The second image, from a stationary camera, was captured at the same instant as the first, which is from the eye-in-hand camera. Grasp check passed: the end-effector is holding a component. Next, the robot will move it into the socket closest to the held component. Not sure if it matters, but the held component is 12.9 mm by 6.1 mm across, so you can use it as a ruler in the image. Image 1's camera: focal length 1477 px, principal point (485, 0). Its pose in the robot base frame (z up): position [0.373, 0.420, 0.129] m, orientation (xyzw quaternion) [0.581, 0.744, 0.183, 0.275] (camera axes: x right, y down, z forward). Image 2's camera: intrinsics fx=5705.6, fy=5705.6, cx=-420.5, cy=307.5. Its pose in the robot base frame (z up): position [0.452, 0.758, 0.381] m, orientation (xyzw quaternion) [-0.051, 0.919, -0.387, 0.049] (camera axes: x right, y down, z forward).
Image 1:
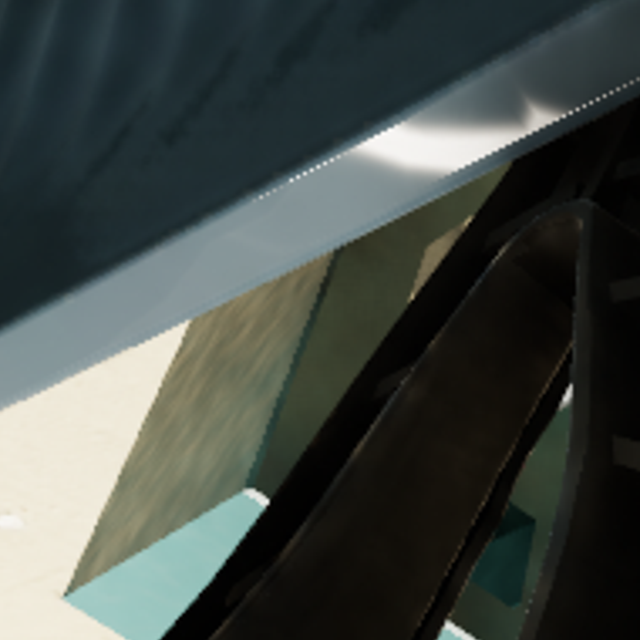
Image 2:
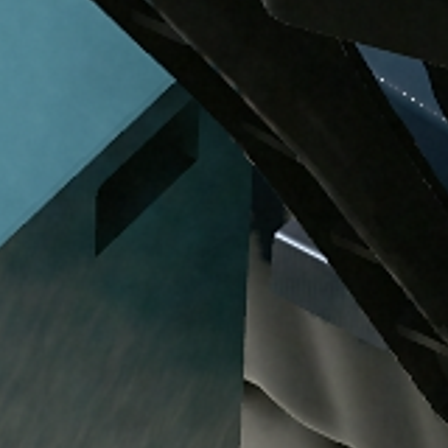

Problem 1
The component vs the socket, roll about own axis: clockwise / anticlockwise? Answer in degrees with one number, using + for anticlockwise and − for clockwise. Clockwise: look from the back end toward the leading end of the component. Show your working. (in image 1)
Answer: Across its leading end, its midline runs from (416, 279) to (553, 387)
Matched to the socket, that would run from (416, 280) to (553, 386)
So it's rolled about 1° clockwise
Final answer: -1
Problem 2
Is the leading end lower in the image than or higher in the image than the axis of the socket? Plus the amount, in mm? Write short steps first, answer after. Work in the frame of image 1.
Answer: Leading end at (486, 334), socket at (454, 513)
Gap along the axis ≈ 11.0 mm
Pushed straight in, it lands at (386, 394)
Its miss has a component of 137.9 px toward the top of the picture
Scale that way ≈ 14.42 px/mm
Offset = 137.9 / 14.42 = 9.6 mm
Final answer: Higher, 9.6 mm
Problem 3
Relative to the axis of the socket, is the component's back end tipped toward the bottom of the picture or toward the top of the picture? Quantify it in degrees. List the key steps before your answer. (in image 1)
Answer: Leading end at (486, 334)
10 mm back along its center line: (589, 272)
If it were straight, that would be at (588, 273)
The difference has a component of 0.0 px toward the bottom of the picture
At about 15.84 px/mm, that's 0.0 / 15.84 = 0.0 mm
Its back end leans asin(0.0 / 10) = 0° that way
Final answer: 0°
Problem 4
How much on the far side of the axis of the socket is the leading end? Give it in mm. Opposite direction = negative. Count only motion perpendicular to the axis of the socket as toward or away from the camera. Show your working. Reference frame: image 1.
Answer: Image 1: leading end at (486, 334), socket at (454, 513)
Image 2: leading end at (317, 220), socket at (147, 174)
Let g be the gap along the axis, d the offset away from image 1's camera, and s the offset downward in image 1
s ≈ -9.6 mm
In image 1 it looks 6.9 mm out along the axis: 0.71 g + 0.7 d + 0.04 s = 6.9
In image 2 it looks -2.6 mm across the axis (down is positive): 0.98 d + 0.2 s = -2.6
Solving: g = 10.9 mm, d = -0.7 mm
Final answer: -0.7
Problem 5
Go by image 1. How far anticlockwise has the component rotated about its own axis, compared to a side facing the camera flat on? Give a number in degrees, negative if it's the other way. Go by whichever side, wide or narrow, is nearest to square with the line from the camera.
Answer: +32
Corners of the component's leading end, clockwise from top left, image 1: (427, 246), (560, 353), (546, 422), (405, 312)
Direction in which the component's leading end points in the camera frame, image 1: [-0.66, 0.52, 0.54]
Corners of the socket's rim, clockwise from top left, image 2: (96, 189), (200, 90), (197, 159), (95, 258)
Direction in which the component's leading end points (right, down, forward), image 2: [-0.77, -0.43, 0.48]
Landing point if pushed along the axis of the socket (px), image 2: (203, 165)
